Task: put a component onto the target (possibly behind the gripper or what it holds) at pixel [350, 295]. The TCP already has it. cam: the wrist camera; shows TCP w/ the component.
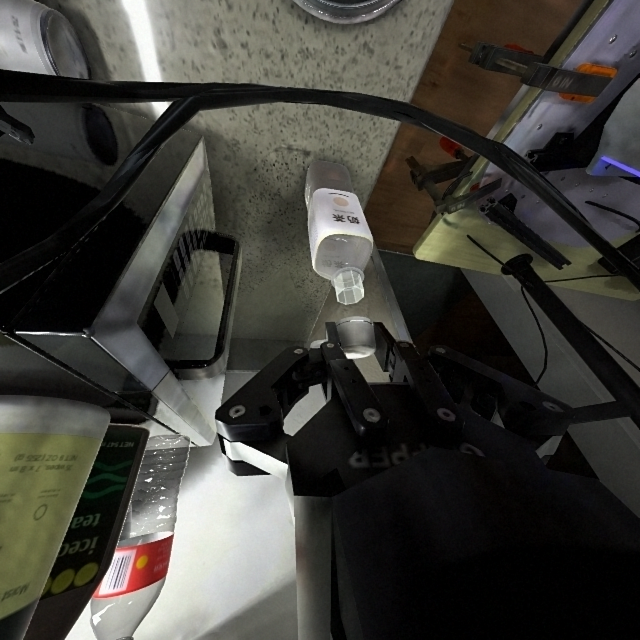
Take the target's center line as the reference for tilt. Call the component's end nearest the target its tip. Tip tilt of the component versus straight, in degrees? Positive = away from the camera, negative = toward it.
-6°

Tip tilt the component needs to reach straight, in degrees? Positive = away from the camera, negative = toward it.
+6°

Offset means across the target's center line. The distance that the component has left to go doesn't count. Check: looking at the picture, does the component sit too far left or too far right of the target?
Too far left

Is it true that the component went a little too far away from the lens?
No

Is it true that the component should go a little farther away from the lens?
Yes

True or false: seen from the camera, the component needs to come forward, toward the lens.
False

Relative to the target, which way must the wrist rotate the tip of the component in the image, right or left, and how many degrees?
Left, 6 degrees

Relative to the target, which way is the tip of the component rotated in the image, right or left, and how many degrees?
Right, 6 degrees
